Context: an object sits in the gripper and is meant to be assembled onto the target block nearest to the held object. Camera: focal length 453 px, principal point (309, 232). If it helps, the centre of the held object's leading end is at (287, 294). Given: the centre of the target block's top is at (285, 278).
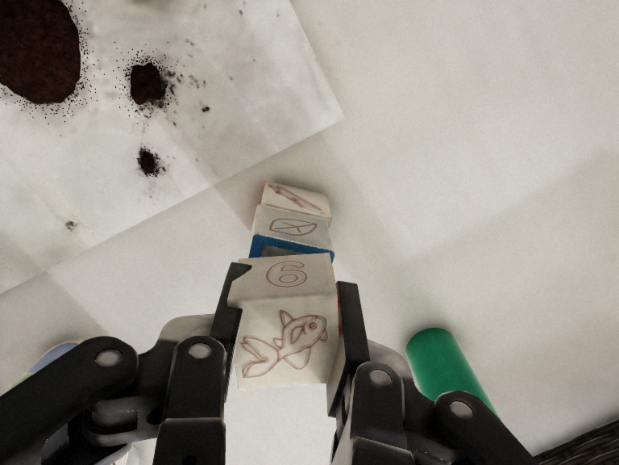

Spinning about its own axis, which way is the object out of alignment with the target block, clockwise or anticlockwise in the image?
It's out anticlockwise.

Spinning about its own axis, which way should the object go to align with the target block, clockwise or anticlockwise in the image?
It should go clockwise.

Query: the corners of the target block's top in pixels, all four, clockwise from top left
(253, 234), (336, 252), (315, 319), (236, 303)

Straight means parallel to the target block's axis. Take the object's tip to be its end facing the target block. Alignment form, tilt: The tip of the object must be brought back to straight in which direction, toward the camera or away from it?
The tip must be brought back 5° toward the camera.

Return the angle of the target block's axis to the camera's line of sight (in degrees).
31

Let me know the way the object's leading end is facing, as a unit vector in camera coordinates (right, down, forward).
[-0.04, -0.33, 0.94]

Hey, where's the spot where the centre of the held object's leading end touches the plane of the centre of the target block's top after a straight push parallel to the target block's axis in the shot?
(287, 279)

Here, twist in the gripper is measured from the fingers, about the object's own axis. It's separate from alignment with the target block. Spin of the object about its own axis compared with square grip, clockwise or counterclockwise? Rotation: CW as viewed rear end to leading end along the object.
counterclockwise

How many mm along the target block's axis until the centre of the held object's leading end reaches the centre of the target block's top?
10 mm

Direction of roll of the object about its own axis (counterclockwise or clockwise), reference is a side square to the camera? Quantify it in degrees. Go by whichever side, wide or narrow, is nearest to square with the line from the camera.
5° counterclockwise

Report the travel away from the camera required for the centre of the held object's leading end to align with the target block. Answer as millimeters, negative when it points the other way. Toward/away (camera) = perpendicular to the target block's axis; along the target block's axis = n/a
0

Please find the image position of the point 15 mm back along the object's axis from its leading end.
(287, 317)

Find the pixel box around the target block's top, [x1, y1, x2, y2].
[236, 234, 336, 319]

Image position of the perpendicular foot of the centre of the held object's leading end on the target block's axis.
(285, 294)
